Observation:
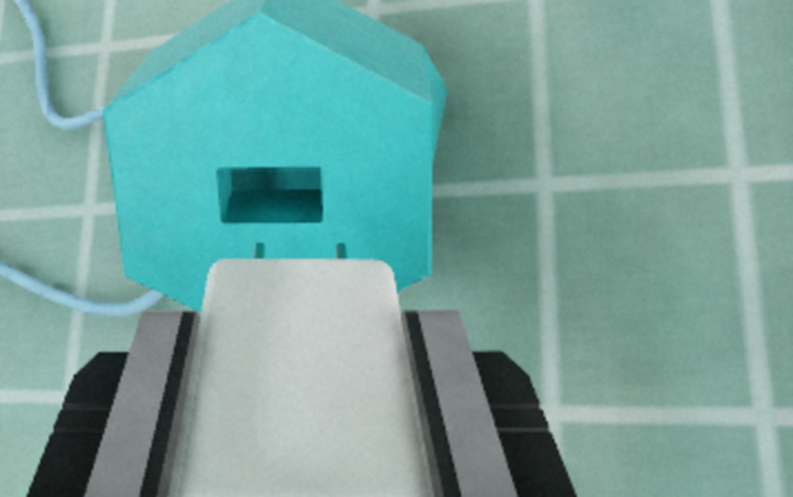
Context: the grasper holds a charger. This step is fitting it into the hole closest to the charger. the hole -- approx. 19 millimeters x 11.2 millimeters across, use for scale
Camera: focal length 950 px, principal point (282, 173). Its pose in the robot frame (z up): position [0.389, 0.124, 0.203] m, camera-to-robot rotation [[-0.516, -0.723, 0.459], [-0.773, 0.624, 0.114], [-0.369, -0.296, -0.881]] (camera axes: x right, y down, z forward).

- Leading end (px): (300, 259)
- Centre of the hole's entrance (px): (270, 195)
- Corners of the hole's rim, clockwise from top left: (215, 167), (321, 166), (323, 222), (220, 223)
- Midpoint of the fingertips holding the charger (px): (300, 404)
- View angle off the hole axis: 25 degrees
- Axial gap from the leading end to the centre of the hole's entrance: 2.39 cm
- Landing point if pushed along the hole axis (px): (309, 197)
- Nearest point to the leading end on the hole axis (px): (255, 257)

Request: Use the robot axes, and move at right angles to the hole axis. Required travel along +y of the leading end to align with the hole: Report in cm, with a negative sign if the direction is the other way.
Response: +0.53

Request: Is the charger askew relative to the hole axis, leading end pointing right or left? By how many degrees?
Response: Left, 4 degrees

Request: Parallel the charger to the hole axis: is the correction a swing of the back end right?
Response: No

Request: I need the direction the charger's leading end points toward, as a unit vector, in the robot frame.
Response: [0.70, -0.15, -0.70]

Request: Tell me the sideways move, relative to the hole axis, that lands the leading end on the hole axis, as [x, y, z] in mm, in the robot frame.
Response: [4.2, 5.3, 2.3]

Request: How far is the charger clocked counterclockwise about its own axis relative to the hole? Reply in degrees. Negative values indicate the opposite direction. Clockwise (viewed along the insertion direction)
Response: -3
